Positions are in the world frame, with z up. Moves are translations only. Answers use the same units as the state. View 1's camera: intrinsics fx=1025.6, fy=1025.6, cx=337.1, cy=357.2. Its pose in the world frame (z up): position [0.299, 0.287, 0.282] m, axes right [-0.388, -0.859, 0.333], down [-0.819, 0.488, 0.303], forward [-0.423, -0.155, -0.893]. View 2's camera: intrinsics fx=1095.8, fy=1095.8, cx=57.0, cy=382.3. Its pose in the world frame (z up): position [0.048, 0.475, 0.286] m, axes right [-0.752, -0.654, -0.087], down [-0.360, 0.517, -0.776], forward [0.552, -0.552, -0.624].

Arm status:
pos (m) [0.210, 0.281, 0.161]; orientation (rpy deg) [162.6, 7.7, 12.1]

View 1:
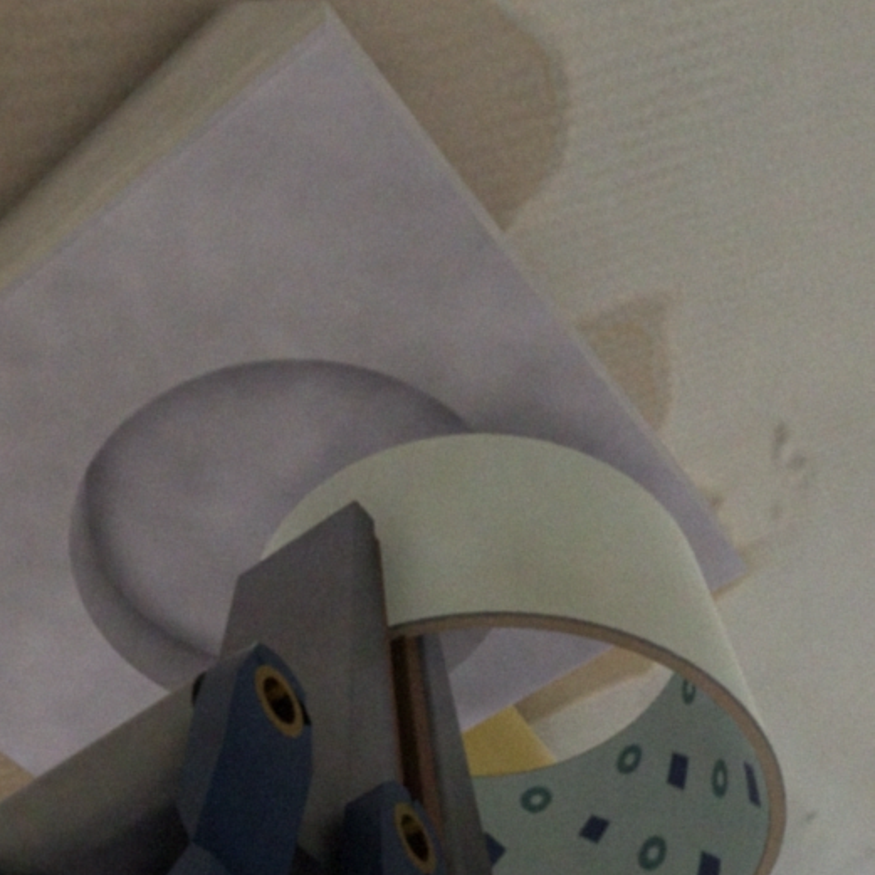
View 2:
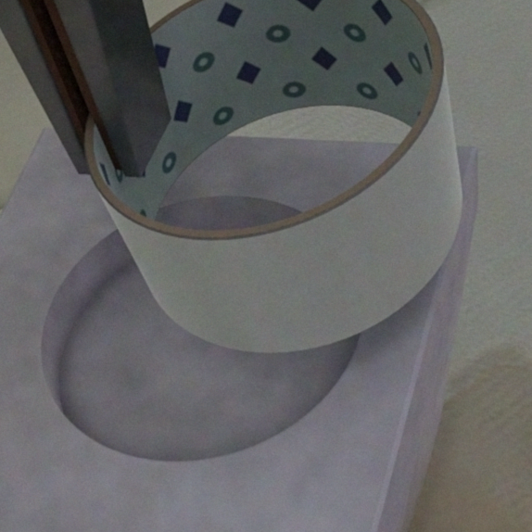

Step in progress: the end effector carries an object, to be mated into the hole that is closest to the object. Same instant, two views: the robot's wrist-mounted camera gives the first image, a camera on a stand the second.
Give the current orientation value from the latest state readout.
[162.6, 7.7, 12.1]
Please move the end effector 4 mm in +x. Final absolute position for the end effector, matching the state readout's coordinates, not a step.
[0.214, 0.281, 0.161]
